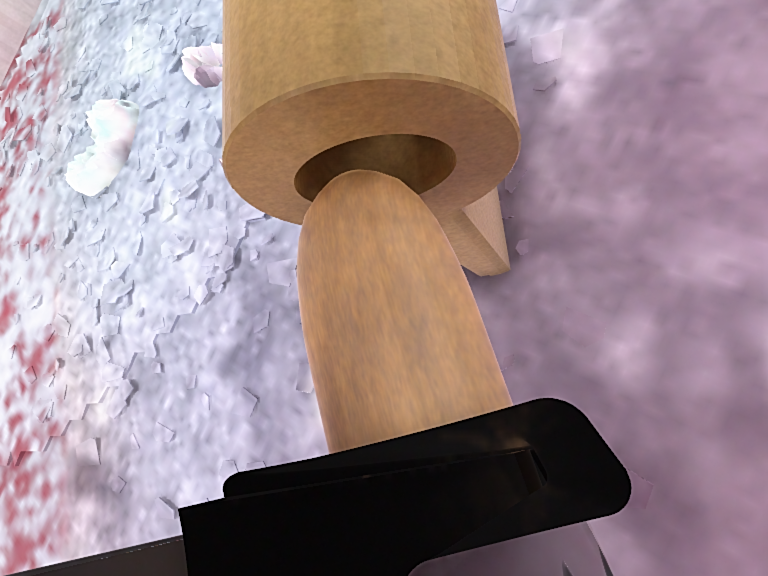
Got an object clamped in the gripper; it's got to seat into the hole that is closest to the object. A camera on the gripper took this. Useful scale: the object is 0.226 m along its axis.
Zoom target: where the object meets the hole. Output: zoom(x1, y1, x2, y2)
zoom(190, 60, 590, 460)
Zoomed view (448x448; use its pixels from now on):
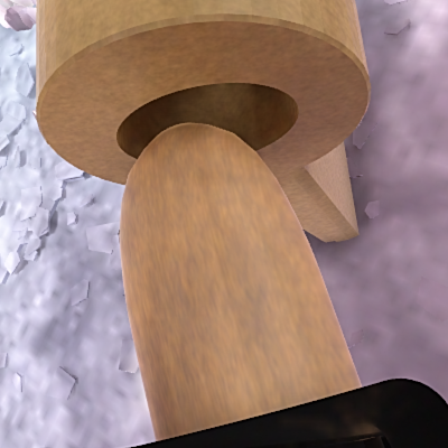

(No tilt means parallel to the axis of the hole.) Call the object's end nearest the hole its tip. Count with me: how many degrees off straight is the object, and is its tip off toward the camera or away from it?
5 degrees, away from the camera.

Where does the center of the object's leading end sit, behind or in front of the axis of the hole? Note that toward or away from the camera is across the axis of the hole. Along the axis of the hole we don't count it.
in front

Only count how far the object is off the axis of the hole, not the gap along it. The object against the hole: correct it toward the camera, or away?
away

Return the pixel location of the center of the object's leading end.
(175, 134)

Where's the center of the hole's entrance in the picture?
(206, 130)

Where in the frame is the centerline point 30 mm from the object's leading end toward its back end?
(225, 305)

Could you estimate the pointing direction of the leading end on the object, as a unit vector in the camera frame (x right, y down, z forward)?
[-0.27, -0.90, 0.34]

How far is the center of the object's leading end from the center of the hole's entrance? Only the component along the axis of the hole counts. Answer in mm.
1.1 mm

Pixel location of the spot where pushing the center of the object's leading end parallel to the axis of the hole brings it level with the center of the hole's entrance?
(175, 128)
